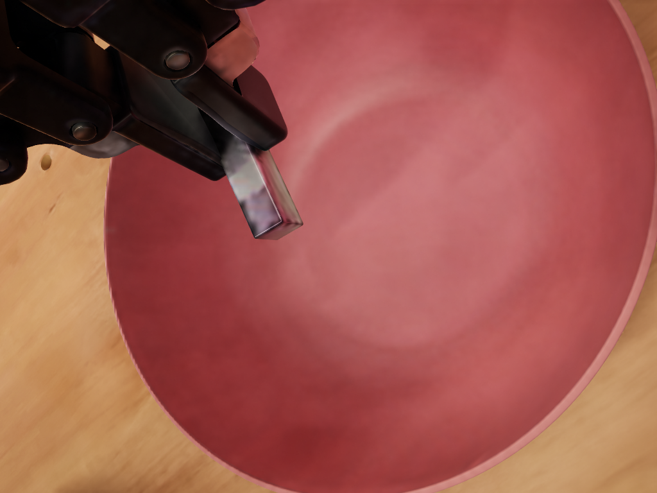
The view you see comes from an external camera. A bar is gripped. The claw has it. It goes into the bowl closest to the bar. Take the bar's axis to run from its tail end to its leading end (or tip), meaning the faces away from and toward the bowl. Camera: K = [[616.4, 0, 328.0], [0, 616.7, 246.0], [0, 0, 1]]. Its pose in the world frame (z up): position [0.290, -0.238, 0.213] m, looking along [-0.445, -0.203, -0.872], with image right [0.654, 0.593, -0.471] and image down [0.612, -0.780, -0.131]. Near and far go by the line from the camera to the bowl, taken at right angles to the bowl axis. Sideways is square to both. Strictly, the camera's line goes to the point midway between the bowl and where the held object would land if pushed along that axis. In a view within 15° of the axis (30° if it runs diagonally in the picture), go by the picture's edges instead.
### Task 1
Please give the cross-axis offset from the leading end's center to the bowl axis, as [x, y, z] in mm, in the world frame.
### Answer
[15.3, 1.0, 0.0]
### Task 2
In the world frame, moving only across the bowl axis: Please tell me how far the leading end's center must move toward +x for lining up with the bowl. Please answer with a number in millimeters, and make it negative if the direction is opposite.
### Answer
15.3
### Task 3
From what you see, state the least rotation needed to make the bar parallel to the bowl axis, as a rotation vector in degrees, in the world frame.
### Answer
[-3, -8, 0]
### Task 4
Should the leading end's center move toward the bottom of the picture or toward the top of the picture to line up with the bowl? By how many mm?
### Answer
Down, 2.5 mm
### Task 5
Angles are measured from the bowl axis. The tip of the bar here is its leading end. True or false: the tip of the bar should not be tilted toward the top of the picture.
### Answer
True
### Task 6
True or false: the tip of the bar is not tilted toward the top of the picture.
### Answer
False
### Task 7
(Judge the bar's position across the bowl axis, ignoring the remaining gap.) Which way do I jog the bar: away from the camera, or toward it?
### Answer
toward
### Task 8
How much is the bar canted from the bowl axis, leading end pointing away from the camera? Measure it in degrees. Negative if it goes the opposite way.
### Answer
7
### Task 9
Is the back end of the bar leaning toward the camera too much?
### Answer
Yes
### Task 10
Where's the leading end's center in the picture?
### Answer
(247, 138)
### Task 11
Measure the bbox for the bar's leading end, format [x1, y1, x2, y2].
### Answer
[194, 40, 305, 241]
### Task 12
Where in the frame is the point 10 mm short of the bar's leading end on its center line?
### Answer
(226, 132)
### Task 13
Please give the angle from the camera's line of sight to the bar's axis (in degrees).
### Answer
33°
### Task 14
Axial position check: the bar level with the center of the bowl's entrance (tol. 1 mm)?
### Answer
No
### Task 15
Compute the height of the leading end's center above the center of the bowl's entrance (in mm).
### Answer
17.3 mm
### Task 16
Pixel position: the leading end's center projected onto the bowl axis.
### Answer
(285, 167)
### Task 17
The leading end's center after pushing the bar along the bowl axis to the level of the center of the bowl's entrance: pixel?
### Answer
(282, 155)
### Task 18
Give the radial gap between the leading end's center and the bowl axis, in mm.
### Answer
15.3 mm
